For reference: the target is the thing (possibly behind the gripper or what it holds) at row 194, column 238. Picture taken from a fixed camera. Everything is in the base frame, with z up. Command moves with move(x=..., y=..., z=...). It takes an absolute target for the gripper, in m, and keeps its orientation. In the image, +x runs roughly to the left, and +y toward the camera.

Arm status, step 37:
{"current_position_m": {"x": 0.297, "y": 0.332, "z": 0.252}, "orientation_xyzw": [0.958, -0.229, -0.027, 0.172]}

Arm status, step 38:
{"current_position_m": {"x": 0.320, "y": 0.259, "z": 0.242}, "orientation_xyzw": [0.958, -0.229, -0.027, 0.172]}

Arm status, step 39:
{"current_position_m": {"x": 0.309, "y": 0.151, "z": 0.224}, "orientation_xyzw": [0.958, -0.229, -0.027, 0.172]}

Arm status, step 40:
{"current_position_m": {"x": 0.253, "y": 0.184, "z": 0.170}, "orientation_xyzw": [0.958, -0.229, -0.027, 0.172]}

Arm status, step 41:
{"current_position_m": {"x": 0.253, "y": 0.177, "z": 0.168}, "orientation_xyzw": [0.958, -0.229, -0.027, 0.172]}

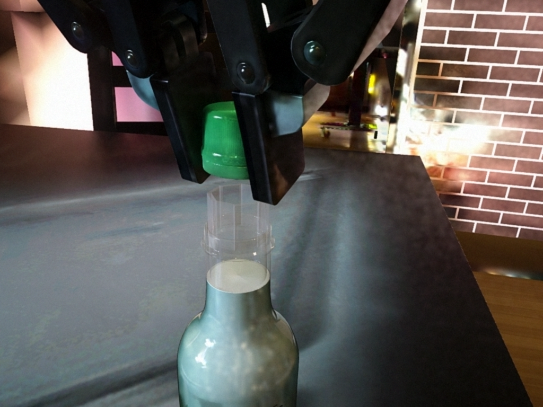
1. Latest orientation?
[0.958, -0.229, -0.027, 0.172]

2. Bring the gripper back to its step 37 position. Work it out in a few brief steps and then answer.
Now at {"x": 0.253, "y": 0.177, "z": 0.168}
Move by {"x": 0.044, "y": 0.155, "z": 0.084}
x: 0.253 + 0.044 = 0.297
y: 0.177 + 0.155 = 0.332
z: 0.168 + 0.084 = 0.252
Answer: move(x=0.297, y=0.332, z=0.252)
